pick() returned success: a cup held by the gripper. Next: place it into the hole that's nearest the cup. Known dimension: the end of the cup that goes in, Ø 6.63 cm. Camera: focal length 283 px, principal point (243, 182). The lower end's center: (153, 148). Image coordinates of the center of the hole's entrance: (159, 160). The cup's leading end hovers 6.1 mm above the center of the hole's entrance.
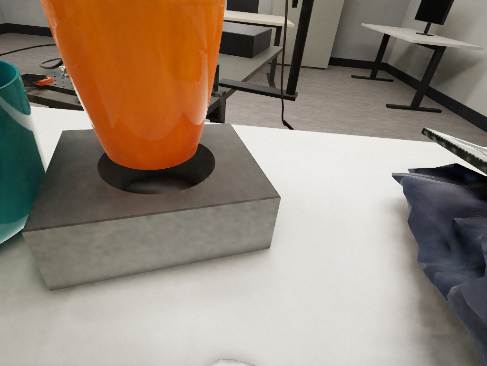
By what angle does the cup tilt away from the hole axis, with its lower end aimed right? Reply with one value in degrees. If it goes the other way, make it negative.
0
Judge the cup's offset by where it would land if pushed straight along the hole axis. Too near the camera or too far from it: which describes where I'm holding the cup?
Too far from it.
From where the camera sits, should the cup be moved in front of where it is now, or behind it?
in front
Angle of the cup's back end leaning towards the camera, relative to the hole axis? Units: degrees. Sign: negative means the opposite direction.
0
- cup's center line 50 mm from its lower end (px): (144, 58)
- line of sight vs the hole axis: 59°
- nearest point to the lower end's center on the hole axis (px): (158, 151)
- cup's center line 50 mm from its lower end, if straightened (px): (144, 58)
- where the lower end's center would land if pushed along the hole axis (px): (154, 156)
